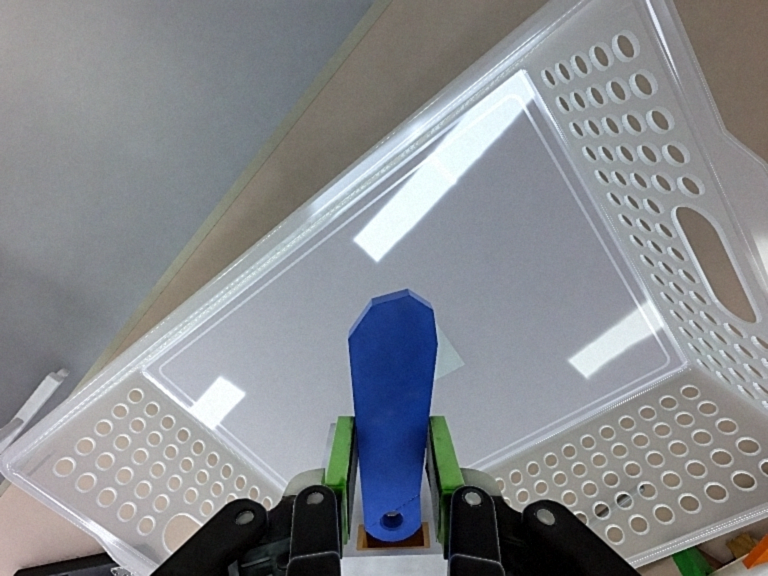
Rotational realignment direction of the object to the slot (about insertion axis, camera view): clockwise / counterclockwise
clockwise

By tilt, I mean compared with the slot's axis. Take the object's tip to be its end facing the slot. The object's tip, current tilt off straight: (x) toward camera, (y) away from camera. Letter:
x

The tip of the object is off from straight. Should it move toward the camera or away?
away

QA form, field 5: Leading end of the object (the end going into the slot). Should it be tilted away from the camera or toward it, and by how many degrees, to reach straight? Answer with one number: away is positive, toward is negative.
3°

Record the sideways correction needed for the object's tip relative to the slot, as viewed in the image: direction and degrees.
Right, 5°

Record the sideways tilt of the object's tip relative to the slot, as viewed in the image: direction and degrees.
Left, 5°

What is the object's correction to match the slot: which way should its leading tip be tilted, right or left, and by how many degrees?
Right, 5 degrees

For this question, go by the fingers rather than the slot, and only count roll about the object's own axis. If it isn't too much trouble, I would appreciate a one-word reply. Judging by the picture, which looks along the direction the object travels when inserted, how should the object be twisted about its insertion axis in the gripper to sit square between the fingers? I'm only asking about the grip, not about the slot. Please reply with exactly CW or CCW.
CW

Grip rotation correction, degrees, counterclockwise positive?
-2°
